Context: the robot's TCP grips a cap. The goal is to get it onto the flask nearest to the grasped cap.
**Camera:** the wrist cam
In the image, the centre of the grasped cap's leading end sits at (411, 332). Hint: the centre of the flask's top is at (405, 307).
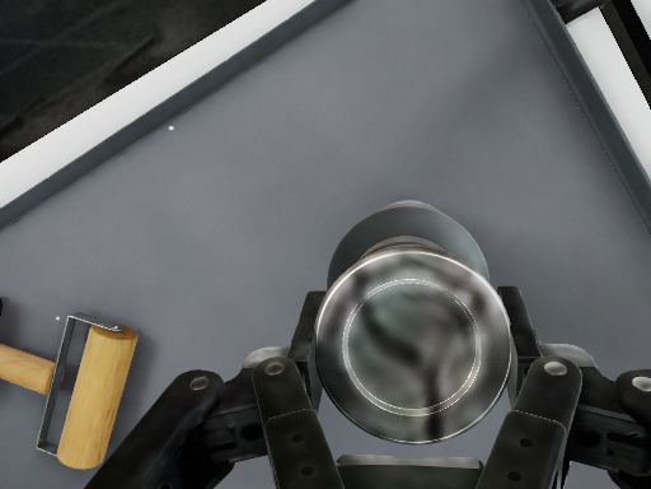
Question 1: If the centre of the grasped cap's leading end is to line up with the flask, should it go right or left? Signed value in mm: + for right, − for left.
-2
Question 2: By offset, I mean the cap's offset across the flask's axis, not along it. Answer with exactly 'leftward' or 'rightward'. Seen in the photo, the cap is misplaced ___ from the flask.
rightward
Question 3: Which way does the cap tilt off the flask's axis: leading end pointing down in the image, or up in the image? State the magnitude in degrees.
down, 3°
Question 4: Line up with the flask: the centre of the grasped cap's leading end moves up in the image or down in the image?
up
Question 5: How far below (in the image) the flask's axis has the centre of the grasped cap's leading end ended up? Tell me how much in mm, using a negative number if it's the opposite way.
+2
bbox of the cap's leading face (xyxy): [324, 244, 501, 419]
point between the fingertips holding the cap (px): (411, 307)
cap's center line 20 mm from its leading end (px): (410, 345)
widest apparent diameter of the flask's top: 134 px
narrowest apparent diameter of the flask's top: 129 px
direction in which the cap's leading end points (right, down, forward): [0.15, -0.04, 0.99]
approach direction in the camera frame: [0.15, -0.09, 0.99]
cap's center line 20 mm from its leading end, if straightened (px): (410, 348)
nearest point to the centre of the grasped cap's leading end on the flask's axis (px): (404, 324)
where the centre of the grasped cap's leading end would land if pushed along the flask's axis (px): (411, 314)
